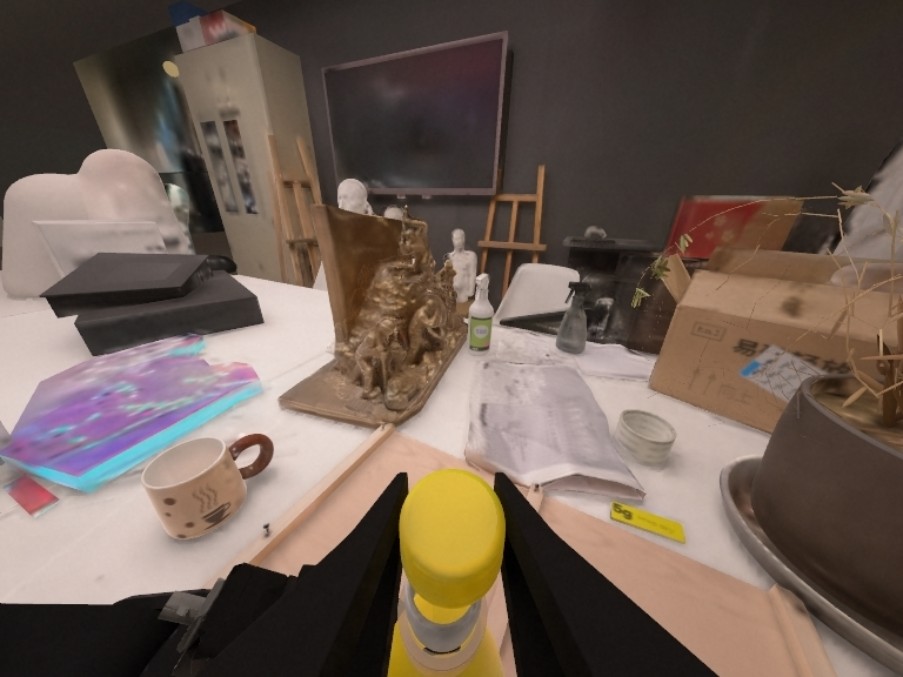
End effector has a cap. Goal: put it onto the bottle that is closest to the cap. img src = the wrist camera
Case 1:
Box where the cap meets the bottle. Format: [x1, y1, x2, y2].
[310, 427, 560, 677]
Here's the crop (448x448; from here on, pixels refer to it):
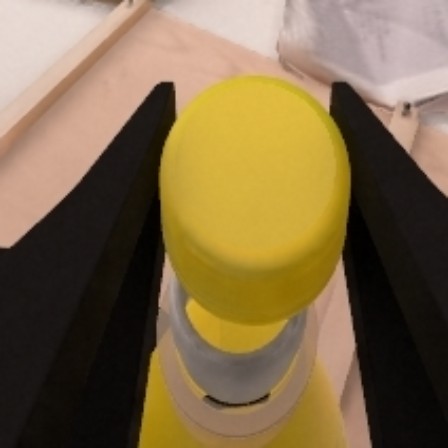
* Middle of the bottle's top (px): (238, 278)
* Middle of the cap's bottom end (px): (253, 210)
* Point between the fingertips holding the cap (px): (252, 107)
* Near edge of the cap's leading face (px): (252, 328)
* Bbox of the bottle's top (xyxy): [172, 208, 304, 366]
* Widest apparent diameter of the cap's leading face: 206 px
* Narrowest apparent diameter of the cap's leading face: 181 px
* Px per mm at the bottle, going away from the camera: 6.2
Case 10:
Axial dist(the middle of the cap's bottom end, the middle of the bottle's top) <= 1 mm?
No
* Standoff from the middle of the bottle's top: 2.14 cm
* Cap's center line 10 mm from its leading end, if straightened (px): (255, 173)
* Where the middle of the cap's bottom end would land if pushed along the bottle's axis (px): (251, 278)
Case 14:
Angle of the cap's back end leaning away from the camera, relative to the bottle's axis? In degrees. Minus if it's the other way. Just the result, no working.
-7.0
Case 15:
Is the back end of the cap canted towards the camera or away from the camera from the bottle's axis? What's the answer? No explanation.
Towards
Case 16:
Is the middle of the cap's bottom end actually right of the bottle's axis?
Yes
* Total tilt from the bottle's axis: 7.0°
